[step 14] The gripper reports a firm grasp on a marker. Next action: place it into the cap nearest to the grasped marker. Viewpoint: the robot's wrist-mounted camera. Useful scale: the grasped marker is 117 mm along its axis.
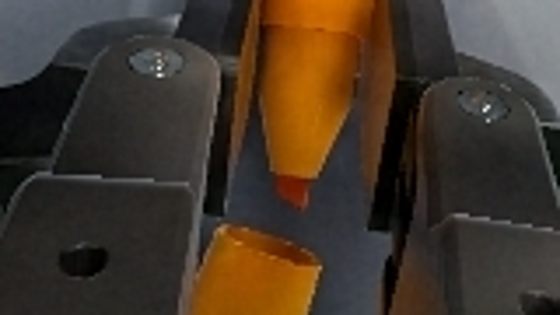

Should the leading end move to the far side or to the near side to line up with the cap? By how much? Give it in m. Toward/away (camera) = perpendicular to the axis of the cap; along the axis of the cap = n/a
Unclear from this view: somewhere between 0.004 m to the near side and 0.007 m to the far side. A closer look or another angle would help.
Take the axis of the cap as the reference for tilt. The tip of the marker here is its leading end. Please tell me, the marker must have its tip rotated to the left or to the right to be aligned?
To the left.
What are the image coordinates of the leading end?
(293, 208)
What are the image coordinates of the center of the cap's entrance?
(269, 245)
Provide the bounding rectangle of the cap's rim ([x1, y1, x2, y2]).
[224, 227, 314, 263]
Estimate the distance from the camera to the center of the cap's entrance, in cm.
12.7 cm
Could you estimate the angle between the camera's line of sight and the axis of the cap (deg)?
80 degrees
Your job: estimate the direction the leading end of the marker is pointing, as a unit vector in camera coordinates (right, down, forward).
[-0.13, 0.99, -0.10]
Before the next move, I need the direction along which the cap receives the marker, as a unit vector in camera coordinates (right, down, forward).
[-0.33, 0.93, -0.14]
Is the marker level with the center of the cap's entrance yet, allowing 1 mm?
no
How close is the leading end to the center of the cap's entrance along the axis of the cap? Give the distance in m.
0.006 m
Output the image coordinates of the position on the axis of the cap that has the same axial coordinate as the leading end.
(283, 206)
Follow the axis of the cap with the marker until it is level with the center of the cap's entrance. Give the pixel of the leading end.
(279, 247)
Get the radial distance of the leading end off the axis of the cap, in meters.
0.002 m
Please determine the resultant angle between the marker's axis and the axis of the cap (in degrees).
12 degrees
